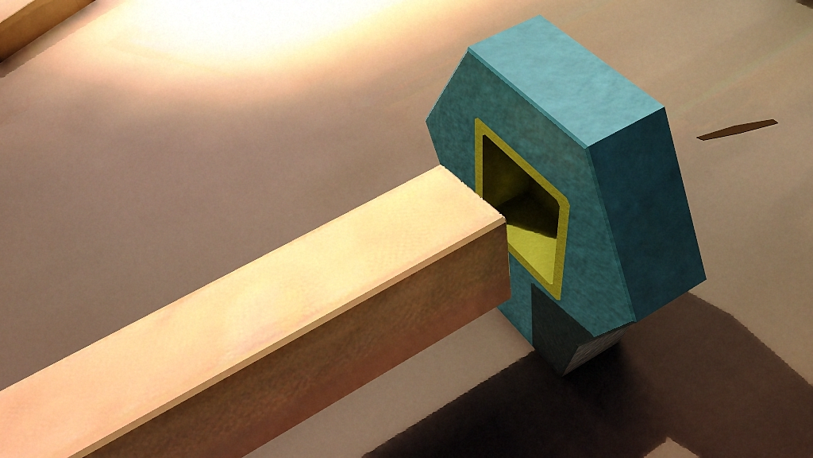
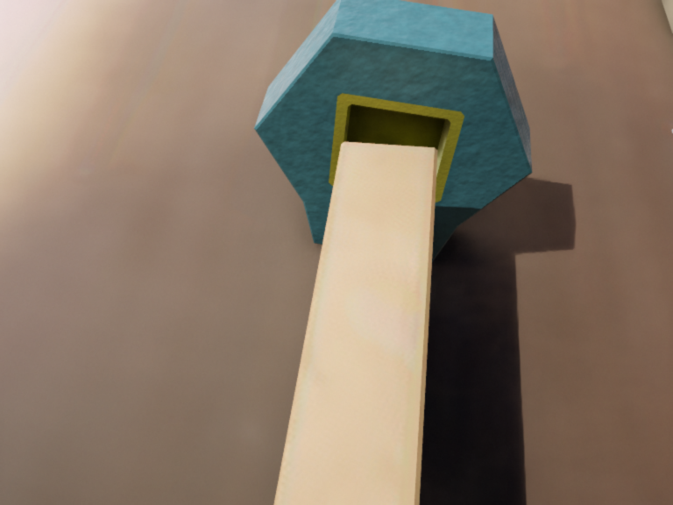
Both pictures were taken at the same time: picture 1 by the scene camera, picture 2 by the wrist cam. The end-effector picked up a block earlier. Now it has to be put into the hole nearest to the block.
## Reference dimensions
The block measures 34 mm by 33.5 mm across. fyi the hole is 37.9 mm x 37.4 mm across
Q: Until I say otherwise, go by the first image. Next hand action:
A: Turn the block 6° clockwise, as seen from its back end. Then guide it straight in.
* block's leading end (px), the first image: (476, 230)
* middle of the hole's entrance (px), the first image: (517, 210)
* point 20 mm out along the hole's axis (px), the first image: (465, 238)
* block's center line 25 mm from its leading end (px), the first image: (408, 268)
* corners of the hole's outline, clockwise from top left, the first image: (482, 132), (559, 203), (552, 286), (482, 216)
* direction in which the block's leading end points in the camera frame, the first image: [0.83, -0.44, 0.33]
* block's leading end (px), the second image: (387, 178)
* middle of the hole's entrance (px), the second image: (392, 151)
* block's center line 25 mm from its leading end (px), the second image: (381, 229)
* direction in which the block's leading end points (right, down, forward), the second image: [0.13, -0.76, 0.64]
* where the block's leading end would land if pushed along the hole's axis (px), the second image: (391, 150)
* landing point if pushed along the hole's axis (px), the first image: (517, 209)
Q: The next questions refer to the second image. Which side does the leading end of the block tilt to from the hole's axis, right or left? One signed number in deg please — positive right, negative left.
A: -1
